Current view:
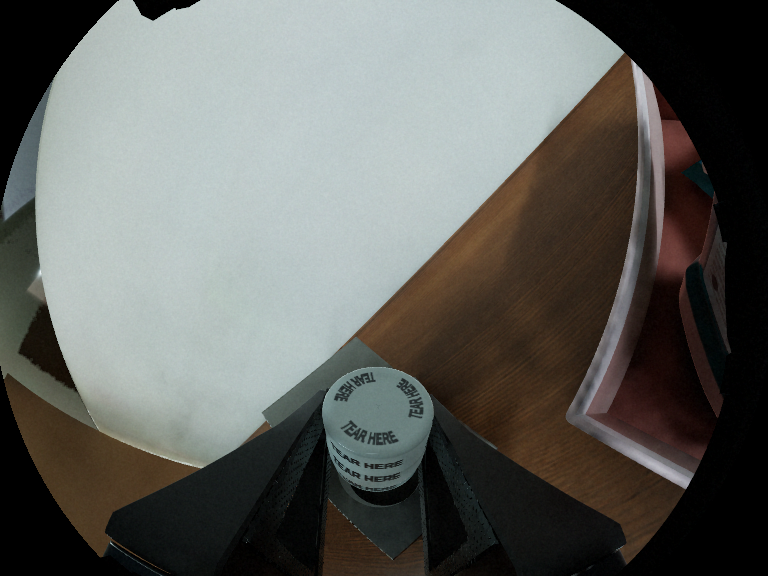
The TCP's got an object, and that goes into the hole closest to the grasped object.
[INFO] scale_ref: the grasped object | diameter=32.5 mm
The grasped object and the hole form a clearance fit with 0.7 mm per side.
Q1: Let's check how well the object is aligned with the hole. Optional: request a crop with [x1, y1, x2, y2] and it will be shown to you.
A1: [250, 380, 440, 570]
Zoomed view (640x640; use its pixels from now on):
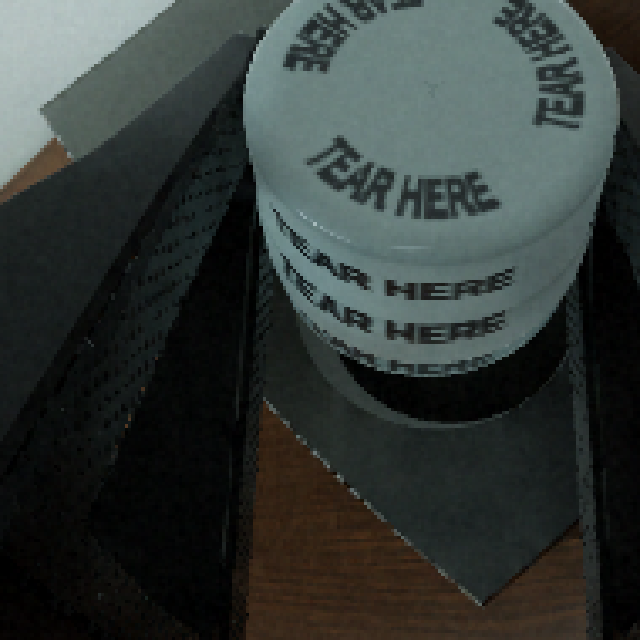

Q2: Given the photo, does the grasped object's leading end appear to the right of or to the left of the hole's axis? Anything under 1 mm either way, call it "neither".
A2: neither

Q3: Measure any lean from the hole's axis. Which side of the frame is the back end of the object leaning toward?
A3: Right

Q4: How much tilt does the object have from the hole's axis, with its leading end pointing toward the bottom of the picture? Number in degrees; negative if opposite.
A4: 15

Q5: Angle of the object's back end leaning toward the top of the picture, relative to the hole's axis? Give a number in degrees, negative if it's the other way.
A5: 15

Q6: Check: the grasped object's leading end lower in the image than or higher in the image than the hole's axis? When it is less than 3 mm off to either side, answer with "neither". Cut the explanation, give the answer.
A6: Higher

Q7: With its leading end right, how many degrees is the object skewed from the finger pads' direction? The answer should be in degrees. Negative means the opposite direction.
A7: 0

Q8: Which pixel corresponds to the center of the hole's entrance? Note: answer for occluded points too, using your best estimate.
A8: (437, 293)

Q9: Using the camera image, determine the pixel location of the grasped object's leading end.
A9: (425, 245)

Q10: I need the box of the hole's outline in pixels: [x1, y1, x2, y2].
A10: [295, 161, 583, 428]

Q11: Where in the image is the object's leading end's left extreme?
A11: (279, 234)

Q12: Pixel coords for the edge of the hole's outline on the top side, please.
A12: (438, 161)

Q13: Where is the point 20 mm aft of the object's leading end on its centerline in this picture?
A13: (428, 159)

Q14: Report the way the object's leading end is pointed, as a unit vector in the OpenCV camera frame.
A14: [-0.04, 0.86, 0.51]

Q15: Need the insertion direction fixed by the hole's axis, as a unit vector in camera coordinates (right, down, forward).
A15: [0.08, 0.69, 0.72]

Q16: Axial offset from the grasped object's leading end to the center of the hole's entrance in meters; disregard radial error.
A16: Hard to tell when looking along the axis: roughly 0.008 to 0.020 m. A side view would help.

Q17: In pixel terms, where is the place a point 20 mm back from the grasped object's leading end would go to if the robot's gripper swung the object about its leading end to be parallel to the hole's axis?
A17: (400, 211)

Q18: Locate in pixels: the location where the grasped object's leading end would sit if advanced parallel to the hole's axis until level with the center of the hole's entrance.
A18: (434, 258)
